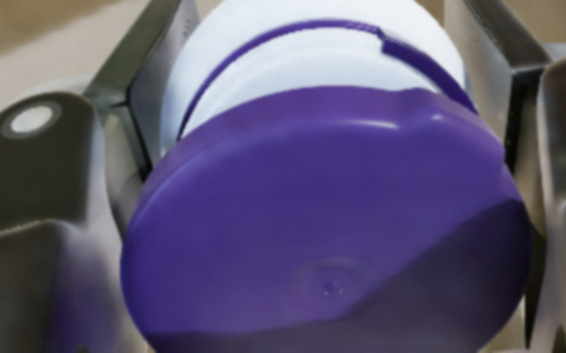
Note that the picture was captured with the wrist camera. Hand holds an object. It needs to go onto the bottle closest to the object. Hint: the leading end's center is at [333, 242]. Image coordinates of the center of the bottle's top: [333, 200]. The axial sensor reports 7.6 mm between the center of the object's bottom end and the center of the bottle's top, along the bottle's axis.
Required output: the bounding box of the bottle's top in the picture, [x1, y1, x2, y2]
[178, 53, 476, 334]
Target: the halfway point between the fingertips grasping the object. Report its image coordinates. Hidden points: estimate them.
[323, 16]
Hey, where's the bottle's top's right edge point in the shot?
[479, 172]
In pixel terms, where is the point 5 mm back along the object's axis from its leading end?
[336, 287]
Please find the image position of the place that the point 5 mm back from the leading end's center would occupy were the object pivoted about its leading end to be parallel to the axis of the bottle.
[338, 275]
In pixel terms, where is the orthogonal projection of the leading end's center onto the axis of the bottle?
[340, 241]
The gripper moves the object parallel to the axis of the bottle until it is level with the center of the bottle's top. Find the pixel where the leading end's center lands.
[327, 201]
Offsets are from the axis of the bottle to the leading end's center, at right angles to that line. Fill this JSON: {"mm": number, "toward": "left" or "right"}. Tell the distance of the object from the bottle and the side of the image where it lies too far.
{"mm": 1, "toward": "left"}
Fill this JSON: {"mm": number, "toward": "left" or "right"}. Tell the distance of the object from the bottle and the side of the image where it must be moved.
{"mm": 1, "toward": "right"}
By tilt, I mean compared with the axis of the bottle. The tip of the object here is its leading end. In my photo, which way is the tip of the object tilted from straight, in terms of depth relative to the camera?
Toward the camera
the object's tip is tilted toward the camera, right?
yes
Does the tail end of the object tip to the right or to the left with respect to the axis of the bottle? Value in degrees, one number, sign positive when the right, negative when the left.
-4.1
